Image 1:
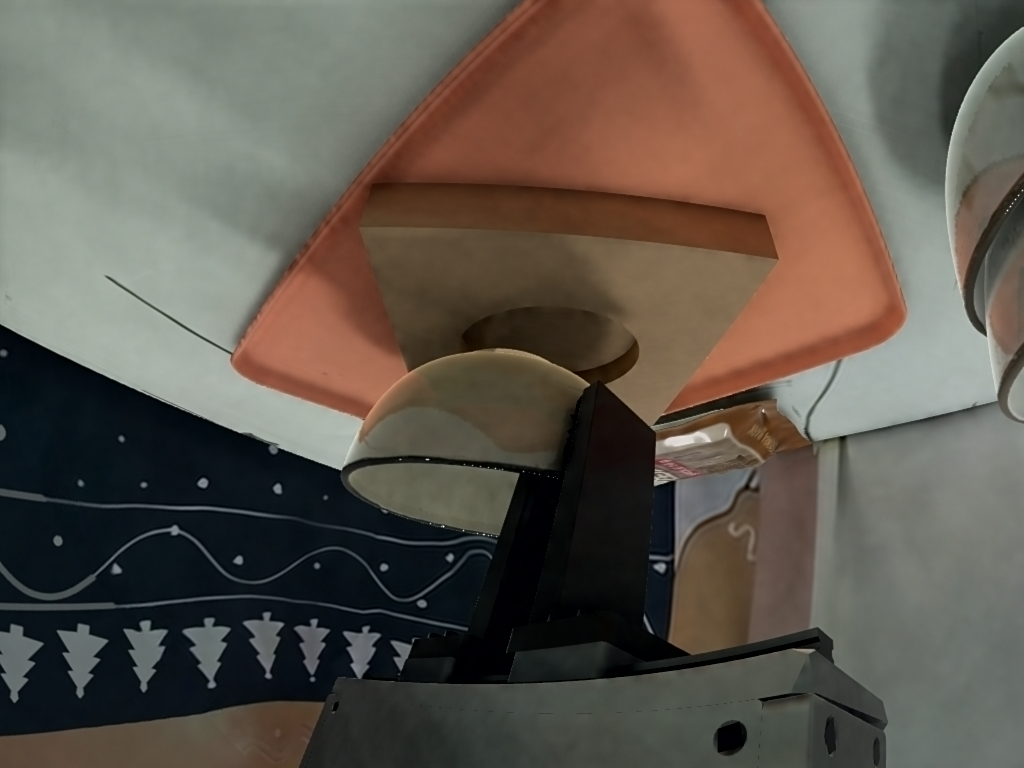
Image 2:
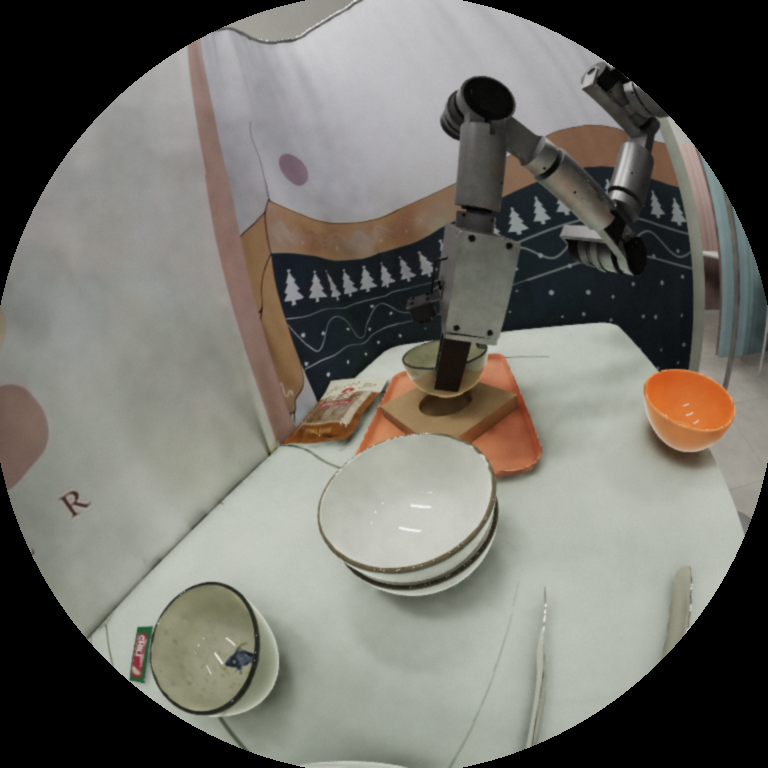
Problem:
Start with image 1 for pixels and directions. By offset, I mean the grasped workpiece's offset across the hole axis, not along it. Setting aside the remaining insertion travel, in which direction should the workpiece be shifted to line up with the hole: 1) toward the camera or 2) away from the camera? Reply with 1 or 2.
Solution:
1

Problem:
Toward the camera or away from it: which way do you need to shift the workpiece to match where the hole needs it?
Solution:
Toward

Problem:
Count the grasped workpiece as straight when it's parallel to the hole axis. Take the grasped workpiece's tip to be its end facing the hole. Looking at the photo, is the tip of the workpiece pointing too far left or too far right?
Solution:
It's pointing too far right.

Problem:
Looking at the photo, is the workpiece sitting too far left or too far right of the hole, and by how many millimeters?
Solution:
Too far left, 16.2 mm

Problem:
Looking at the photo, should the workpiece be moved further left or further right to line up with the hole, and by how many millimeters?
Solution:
Further right, 16.2 mm

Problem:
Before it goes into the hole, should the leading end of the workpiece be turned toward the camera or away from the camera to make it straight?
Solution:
toward

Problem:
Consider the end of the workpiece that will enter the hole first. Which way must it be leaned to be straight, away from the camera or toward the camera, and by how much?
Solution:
Toward the camera, 3°

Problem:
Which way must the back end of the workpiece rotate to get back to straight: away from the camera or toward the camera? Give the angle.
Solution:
Away from the camera, 3°
